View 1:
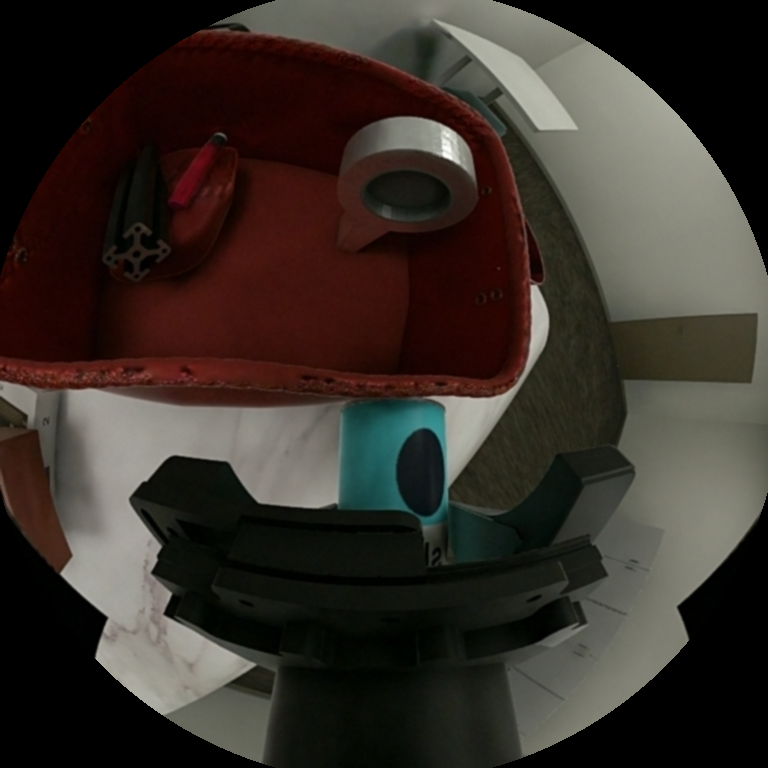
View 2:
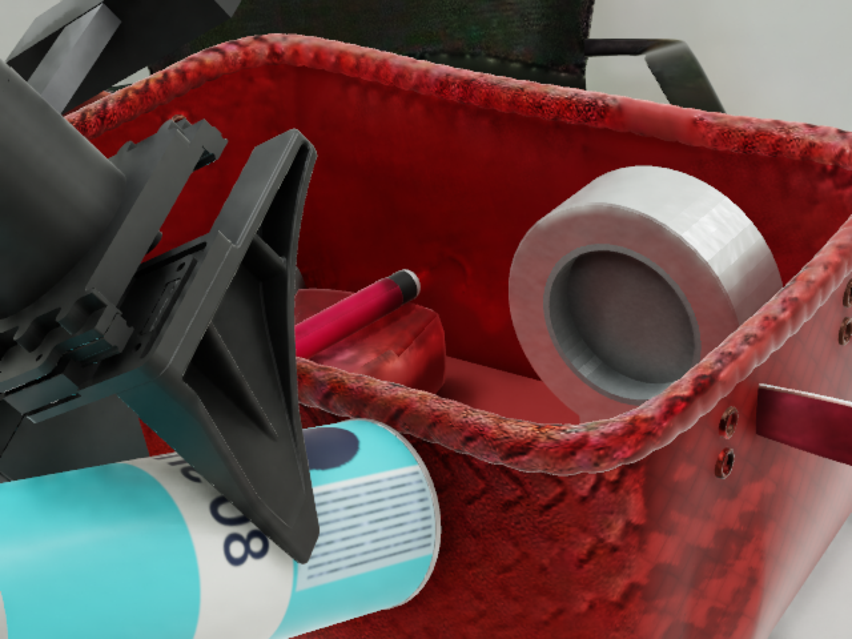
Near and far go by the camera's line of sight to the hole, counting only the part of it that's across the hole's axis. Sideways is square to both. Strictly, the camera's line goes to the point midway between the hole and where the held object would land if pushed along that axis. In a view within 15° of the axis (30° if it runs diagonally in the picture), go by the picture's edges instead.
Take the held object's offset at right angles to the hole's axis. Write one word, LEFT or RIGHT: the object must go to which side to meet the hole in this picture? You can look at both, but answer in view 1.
RIGHT
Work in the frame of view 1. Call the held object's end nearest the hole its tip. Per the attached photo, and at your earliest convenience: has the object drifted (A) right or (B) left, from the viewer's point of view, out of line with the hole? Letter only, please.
B
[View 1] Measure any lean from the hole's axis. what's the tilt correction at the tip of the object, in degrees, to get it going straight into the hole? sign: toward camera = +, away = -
+21°
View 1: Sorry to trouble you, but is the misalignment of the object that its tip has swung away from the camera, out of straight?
Yes
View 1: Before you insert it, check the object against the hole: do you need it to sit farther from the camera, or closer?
Farther
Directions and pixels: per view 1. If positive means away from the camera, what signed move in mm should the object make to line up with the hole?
+7.4 mm
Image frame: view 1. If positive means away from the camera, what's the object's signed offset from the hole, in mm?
-7.4 mm
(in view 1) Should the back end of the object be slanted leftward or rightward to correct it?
It should be slanted leftward.
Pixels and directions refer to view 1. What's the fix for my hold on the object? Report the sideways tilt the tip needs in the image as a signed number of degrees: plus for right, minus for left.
3°
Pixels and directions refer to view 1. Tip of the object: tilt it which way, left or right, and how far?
3° to the right
